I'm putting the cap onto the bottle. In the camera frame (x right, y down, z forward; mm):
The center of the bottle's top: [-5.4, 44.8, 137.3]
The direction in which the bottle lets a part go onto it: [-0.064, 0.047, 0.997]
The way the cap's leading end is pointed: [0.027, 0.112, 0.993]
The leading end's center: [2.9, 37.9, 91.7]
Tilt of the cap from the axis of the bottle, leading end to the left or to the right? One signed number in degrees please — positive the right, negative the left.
5

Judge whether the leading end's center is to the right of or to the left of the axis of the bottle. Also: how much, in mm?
right, 5.4 mm

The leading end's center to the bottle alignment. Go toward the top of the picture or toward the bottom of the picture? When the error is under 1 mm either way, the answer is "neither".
down

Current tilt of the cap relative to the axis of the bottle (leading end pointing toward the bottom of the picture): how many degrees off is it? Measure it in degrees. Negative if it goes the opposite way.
4
